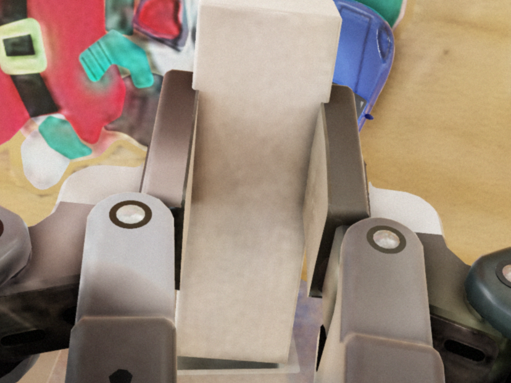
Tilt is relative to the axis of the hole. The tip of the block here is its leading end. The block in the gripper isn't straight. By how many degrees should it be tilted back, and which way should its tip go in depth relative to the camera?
9.4°, tip toward the camera
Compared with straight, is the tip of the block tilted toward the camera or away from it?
The tip is tilted 9.4° away from the camera.
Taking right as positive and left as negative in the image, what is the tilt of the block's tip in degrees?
-5.3°
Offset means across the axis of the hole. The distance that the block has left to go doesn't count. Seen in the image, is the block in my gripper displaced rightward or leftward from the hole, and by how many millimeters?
Rightward, 2.1 mm
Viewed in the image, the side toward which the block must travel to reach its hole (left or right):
Left
